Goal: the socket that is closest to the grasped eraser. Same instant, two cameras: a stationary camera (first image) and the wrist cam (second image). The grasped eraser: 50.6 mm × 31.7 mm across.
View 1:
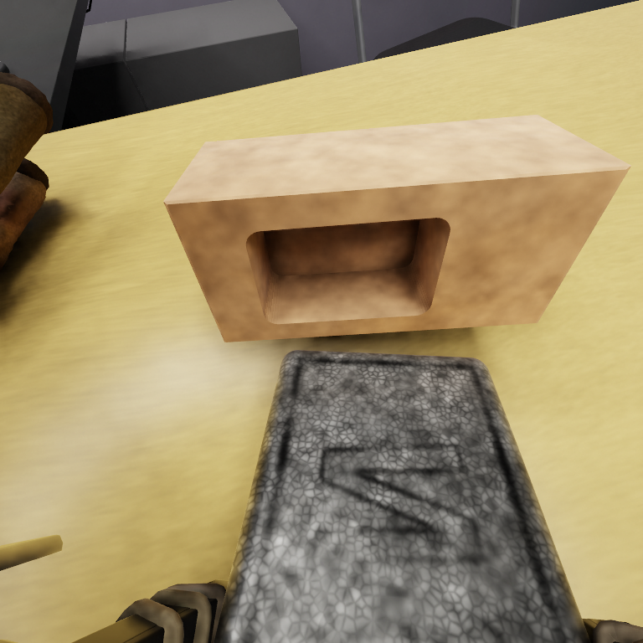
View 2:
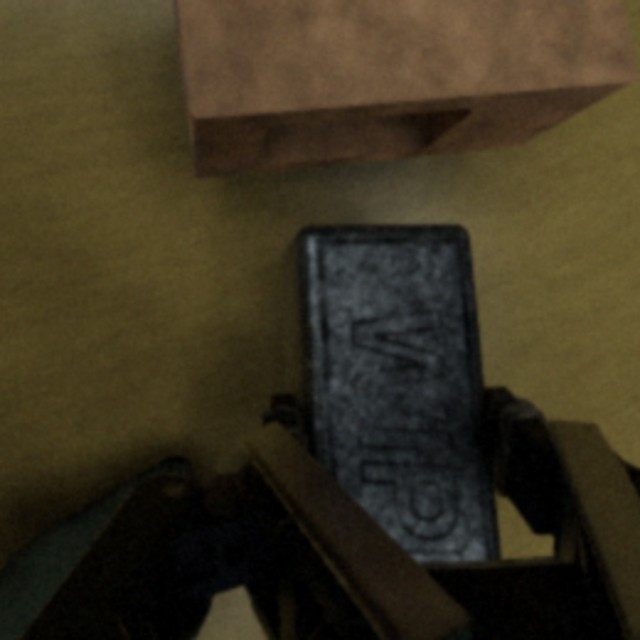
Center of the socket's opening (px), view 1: (347,278)
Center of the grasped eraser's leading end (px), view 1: (376,385)
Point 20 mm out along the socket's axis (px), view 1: (353,329)
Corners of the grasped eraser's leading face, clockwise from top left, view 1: (286,344), (482,353), (452,418), (295,409)
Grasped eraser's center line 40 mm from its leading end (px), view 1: (385,559)
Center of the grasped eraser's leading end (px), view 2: (370,233)
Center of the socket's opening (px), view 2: (356,139)
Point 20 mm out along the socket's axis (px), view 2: (367,213)
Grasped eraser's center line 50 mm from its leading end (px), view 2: (382,405)
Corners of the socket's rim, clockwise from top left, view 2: (265,126), (477,107), (424,149), (252,166)
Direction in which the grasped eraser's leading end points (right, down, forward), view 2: [-0.05, -0.99, 0.15]
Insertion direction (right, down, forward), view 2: [-0.14, -0.99, 0.07]
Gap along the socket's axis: 22.9 mm
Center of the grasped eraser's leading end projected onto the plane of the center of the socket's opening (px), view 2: (358,159)
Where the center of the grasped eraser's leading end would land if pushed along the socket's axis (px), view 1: (366,325)

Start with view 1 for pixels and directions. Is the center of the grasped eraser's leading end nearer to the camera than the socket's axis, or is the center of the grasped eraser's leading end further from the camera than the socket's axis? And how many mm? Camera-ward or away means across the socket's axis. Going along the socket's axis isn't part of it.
Further, 20.7 mm

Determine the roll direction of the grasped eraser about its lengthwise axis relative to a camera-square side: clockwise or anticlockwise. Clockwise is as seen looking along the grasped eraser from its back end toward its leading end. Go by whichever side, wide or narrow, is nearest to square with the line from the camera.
Clockwise

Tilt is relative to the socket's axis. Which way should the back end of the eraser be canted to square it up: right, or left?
It should be canted right.

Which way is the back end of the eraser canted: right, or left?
It's canted left.

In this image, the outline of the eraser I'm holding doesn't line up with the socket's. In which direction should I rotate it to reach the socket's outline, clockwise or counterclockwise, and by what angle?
Counterclockwise, 2.2°.

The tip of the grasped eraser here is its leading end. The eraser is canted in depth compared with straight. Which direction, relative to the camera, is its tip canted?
Away from the camera

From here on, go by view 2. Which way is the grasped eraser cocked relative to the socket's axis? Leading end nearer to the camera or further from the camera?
Further

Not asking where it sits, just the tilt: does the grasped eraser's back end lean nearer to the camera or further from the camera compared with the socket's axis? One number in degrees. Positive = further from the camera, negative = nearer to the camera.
-5.5
